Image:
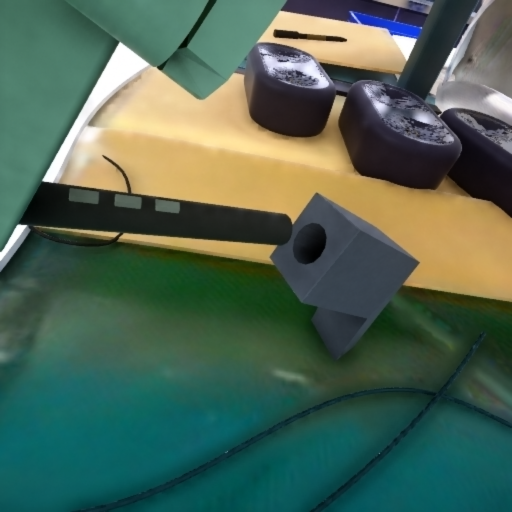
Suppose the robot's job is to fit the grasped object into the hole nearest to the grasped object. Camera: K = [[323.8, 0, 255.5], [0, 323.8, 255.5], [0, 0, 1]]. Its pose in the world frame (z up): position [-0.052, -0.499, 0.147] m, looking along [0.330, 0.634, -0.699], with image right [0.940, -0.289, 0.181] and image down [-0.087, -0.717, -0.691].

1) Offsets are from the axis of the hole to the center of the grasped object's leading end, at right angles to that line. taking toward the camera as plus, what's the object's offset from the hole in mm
+1.2 mm
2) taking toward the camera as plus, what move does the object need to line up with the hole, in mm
-1.2 mm
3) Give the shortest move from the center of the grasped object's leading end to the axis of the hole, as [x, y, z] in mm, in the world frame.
[-0.7, 0.6, -1.4]
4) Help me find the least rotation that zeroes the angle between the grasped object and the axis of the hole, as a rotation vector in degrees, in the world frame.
[0, 17, 0]
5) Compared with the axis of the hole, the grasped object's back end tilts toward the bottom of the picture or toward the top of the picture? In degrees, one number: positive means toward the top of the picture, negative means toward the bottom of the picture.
-14
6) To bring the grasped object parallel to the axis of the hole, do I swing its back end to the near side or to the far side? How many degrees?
near side, 8°
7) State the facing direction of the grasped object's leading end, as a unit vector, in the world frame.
[0.98, 0.00, -0.20]
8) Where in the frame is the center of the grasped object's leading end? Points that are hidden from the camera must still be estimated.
(285, 229)
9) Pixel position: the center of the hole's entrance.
(308, 243)
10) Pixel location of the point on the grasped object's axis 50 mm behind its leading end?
(120, 212)
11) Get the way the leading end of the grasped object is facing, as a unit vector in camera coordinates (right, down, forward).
[0.89, 0.05, 0.46]
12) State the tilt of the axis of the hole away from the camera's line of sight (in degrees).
44°
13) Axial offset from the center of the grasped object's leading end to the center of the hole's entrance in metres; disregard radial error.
0.0139 m
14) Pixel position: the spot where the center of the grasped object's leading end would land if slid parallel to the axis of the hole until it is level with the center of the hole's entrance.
(312, 241)
